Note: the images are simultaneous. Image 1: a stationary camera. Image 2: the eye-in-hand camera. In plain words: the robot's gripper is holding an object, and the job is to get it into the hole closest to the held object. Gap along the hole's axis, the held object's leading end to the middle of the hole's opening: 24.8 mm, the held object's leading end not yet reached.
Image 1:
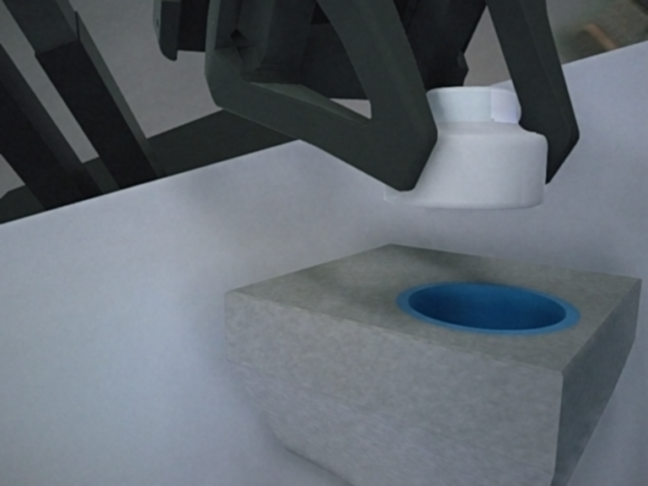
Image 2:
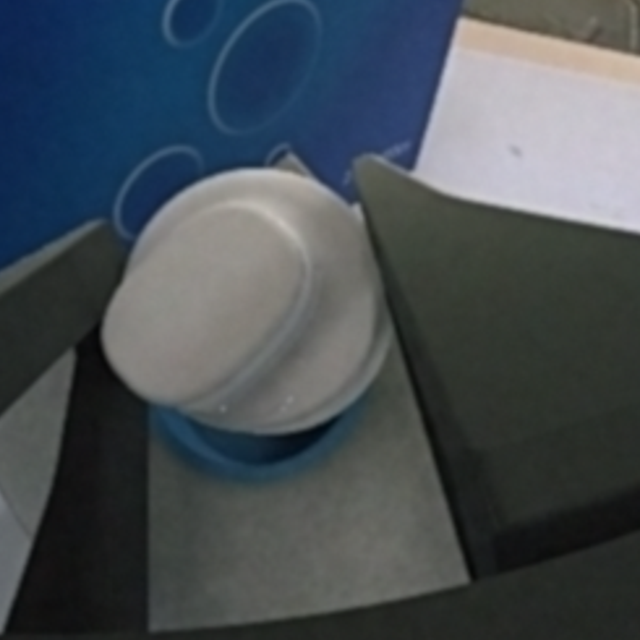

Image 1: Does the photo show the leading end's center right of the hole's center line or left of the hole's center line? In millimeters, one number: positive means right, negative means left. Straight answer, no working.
-6
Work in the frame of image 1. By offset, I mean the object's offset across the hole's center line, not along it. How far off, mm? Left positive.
6 mm
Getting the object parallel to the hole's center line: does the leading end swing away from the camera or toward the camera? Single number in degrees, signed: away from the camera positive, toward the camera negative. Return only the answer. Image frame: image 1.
1
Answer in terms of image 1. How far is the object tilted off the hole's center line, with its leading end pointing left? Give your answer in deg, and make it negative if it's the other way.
-1
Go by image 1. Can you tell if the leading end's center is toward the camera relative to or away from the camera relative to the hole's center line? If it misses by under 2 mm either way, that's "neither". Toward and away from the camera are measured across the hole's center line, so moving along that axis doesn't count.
Toward
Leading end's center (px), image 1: [461, 202]
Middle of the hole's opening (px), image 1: [484, 304]
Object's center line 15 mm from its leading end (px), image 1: [464, 132]
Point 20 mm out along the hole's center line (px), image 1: [489, 220]
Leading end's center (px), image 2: [270, 313]
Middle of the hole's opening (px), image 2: [249, 362]
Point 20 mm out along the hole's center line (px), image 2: [216, 343]
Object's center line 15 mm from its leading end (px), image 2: [243, 292]
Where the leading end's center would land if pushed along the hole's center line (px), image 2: [302, 341]
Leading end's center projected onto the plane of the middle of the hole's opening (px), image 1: [455, 311]
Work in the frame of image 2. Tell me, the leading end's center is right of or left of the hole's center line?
Right
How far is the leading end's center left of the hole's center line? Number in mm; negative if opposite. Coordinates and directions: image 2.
-9
